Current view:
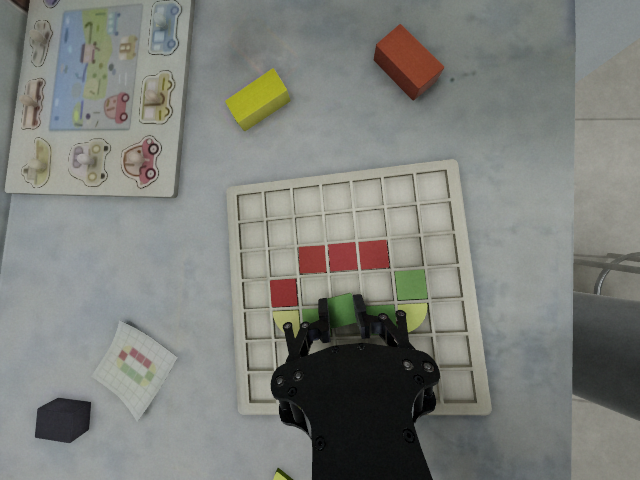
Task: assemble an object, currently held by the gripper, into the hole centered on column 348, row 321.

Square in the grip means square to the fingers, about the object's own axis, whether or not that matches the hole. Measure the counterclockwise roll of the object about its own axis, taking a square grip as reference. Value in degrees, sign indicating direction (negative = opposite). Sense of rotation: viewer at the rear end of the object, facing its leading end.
8

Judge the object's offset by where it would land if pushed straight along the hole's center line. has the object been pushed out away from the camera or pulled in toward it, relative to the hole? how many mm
pulled in toward the camera, 12 mm

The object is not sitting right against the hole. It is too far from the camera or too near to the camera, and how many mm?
Too near to the camera, by 12 mm.

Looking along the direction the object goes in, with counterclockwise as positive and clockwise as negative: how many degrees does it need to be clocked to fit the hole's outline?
-10°

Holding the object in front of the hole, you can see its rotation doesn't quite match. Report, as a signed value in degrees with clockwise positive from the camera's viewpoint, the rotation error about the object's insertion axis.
-10 degrees
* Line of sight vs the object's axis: 15°
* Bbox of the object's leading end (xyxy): [323, 292, 358, 327]
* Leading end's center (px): [341, 309]
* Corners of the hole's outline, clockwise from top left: [332, 307], [361, 306], [364, 335], [335, 336]
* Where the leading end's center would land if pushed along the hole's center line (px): [341, 308]

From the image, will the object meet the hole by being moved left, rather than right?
No

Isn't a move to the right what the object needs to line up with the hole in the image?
Yes
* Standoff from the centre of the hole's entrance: 3 mm
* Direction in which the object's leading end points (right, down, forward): [0.05, 0.10, 0.99]
